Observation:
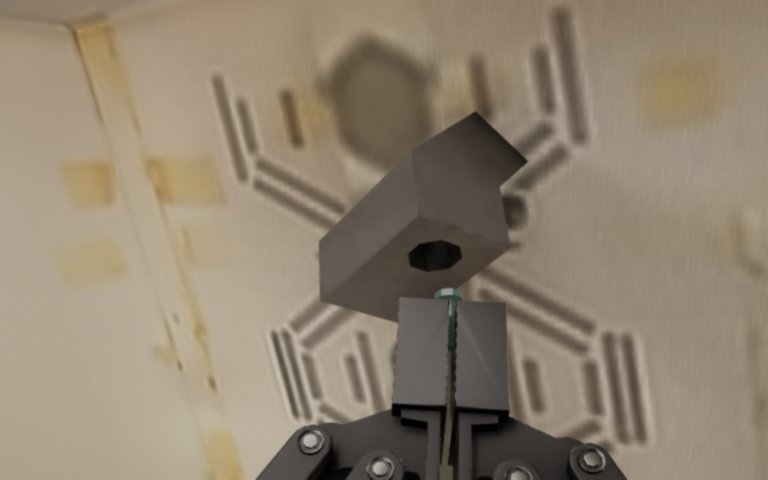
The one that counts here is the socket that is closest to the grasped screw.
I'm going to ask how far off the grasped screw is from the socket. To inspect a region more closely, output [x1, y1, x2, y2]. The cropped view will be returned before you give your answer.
[370, 220, 540, 390]
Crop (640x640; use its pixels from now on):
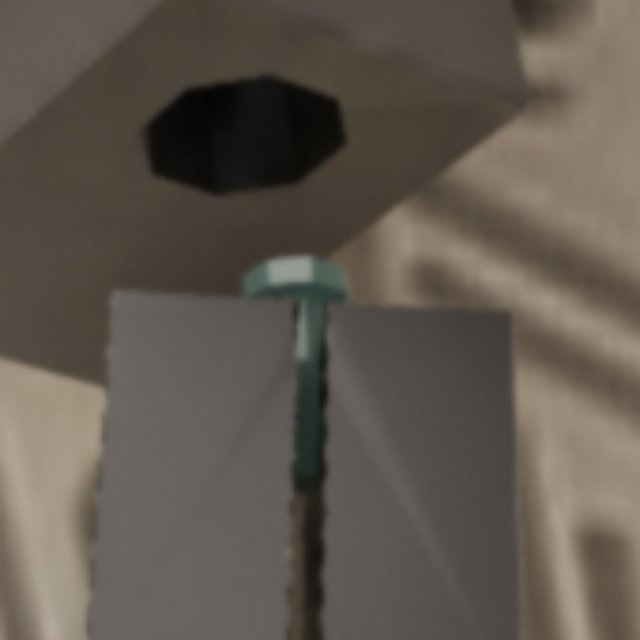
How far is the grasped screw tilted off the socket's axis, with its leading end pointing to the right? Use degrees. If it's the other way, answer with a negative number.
4
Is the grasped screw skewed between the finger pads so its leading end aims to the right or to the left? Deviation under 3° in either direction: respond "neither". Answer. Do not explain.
Left
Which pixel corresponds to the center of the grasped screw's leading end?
x=295, y=271
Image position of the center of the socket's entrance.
x=243, y=137
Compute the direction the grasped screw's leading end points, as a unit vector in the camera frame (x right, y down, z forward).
[0.00, -0.87, 0.50]
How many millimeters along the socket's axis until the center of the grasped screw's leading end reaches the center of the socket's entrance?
7.2 mm
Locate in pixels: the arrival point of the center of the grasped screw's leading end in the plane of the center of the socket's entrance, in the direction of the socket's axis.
x=278, y=137
